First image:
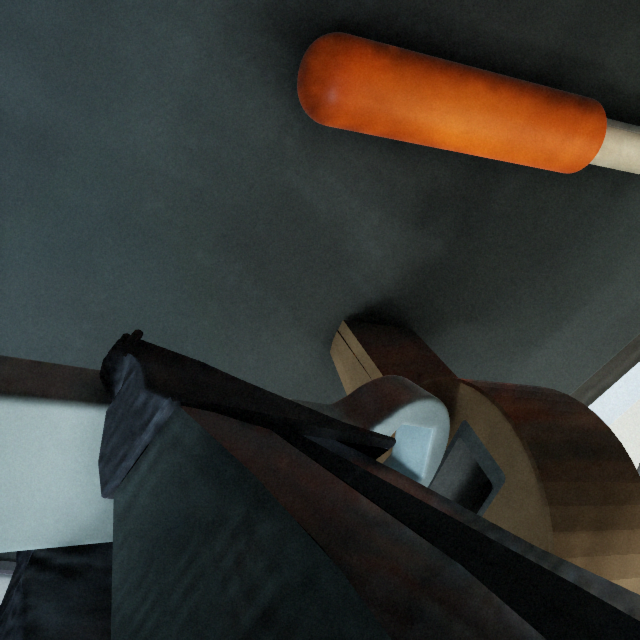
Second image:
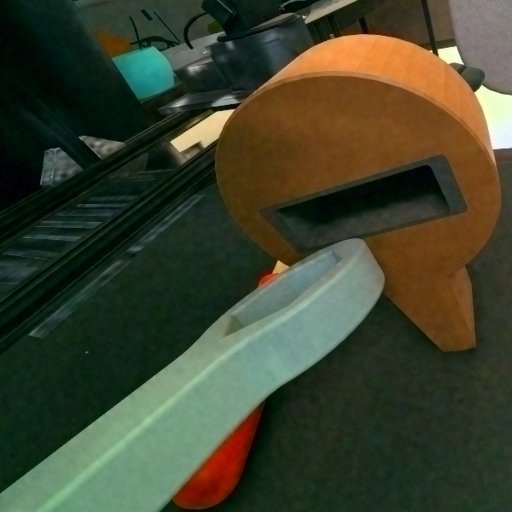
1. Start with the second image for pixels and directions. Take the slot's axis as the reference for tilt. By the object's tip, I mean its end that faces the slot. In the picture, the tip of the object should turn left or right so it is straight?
left
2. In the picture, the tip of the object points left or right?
right
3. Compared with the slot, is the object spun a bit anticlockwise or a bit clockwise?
anticlockwise
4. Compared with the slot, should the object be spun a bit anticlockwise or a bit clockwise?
clockwise
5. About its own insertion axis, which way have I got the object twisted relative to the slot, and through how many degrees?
Counterclockwise, through 13 degrees.
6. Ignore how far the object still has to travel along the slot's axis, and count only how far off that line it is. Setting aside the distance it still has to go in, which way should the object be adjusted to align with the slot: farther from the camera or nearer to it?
Nearer
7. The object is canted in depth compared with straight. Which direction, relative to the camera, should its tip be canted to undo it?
Toward the camera
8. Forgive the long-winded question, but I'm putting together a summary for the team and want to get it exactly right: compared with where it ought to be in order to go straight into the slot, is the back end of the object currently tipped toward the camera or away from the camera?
Toward
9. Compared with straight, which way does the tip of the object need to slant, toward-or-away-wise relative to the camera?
Toward the camera
